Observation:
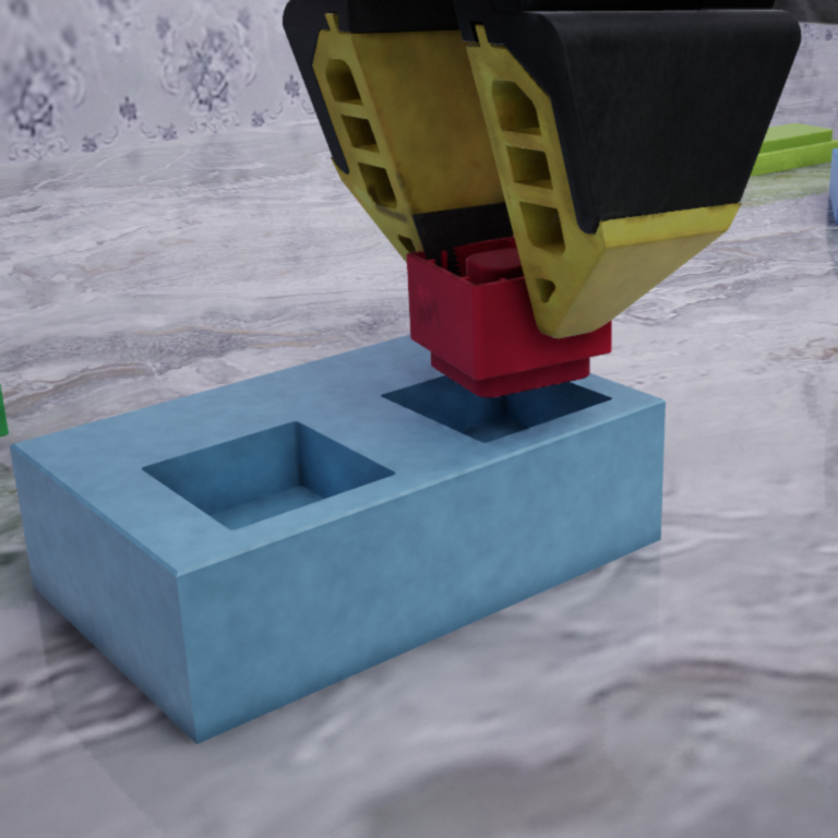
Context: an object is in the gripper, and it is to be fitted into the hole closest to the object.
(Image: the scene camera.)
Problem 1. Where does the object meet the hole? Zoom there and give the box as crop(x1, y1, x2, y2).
crop(290, 130, 770, 610)
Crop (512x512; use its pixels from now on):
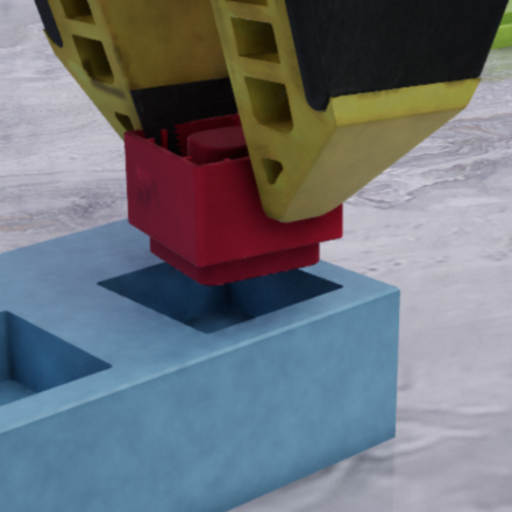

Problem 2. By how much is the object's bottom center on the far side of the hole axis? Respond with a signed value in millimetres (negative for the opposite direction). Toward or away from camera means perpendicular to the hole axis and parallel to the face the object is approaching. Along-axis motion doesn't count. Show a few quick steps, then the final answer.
Bottom at [233, 256], hole at [218, 284]
Gap along the axis ≈ 5.2 mm
Pushed straight in, it lands at [233, 280]
Its miss has a component of 4.0 px to the far side
Scale that way ≈ 1.8 px/mm
Offset = 4.0 / 1.8 = 2.2 mm
=> +2.2

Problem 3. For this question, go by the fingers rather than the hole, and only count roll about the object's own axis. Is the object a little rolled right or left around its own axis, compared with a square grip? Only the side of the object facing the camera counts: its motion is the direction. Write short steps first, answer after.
Across its bottom, its midline runs from [173, 268] to [291, 244]
Square in the fingers, that would run from [180, 272] to [283, 241]
So it's rolled about 11° left
=> left

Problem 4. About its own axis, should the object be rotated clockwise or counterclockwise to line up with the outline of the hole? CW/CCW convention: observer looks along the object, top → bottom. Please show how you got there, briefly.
Across its bottom, its midline runs from [173, 268] to [291, 244]
Matched to the hole, that would run from [181, 272] to [282, 241]
So it's rolled about 12° clockwise
=> counterclockwise

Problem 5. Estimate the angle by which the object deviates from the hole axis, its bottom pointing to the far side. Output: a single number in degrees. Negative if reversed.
-1
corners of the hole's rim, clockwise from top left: [94, 283], [227, 242], [345, 286], [207, 334]
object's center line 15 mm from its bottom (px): [231, 184]
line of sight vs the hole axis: 69°
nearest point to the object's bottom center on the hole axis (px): [217, 260]
